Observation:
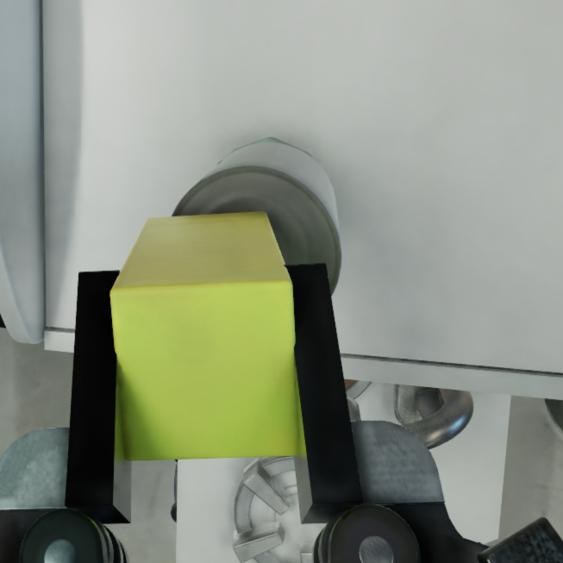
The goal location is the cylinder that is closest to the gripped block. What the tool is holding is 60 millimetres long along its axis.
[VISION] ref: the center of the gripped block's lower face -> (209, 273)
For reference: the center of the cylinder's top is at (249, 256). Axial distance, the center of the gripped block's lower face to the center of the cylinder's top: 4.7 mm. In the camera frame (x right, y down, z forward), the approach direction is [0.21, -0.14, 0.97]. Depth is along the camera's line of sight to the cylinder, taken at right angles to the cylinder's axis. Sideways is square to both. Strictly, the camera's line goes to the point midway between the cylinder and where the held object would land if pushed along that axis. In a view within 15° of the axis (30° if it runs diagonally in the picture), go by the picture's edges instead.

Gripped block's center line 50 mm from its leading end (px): (206, 350)
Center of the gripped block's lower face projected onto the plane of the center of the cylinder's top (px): (212, 268)

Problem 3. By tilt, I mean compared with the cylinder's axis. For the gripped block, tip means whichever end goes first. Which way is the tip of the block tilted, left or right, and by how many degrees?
Left, 7 degrees

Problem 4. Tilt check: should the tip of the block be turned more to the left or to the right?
right

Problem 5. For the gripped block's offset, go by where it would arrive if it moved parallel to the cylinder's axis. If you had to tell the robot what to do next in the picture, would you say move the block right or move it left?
I'd say move it right.

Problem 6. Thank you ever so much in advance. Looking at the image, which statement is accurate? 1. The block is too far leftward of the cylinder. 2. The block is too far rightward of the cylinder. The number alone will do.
1

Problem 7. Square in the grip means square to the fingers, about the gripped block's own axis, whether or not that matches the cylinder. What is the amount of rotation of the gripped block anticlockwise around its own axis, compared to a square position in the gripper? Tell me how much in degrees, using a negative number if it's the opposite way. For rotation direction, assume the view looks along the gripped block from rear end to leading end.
0

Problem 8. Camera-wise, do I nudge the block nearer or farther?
nearer

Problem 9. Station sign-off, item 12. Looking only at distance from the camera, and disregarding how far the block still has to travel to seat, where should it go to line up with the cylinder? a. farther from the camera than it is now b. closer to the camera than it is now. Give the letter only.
b

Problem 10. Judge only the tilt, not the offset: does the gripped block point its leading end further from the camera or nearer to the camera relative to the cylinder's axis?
Further

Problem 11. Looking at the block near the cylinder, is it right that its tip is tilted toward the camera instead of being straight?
No
